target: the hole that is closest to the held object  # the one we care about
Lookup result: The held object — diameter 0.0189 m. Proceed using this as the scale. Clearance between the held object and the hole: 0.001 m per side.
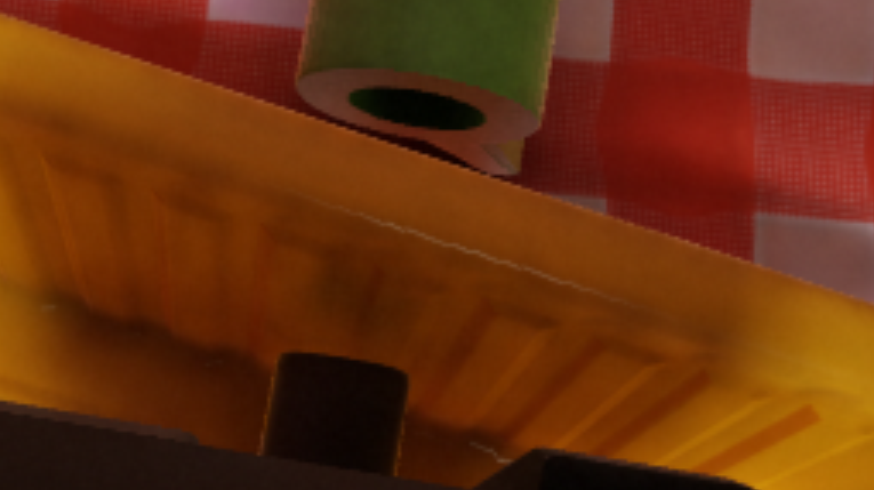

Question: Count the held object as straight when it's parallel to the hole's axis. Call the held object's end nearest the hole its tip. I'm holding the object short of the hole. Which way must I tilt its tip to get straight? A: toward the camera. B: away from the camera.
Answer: A
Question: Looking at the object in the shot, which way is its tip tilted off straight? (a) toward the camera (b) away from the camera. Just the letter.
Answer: b
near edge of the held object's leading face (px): (344, 356)
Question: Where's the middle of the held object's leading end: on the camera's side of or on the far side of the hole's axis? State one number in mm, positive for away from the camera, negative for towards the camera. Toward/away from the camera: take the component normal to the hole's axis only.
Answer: -6
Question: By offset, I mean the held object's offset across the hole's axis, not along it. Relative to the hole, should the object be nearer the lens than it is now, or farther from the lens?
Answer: Farther
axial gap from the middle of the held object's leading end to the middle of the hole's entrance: 39 mm
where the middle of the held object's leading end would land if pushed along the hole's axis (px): (390, 94)
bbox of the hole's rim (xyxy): [347, 87, 486, 130]
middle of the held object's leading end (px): (344, 361)
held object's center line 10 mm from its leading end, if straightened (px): (332, 433)
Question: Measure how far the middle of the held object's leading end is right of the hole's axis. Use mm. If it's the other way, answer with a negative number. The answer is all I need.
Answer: -4
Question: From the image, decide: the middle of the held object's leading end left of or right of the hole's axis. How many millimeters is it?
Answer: left, 4 mm
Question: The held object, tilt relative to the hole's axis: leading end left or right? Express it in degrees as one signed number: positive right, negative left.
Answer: 0
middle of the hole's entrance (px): (416, 109)
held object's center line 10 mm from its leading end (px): (332, 433)
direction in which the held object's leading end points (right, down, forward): [0.16, -0.97, 0.17]
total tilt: 4°
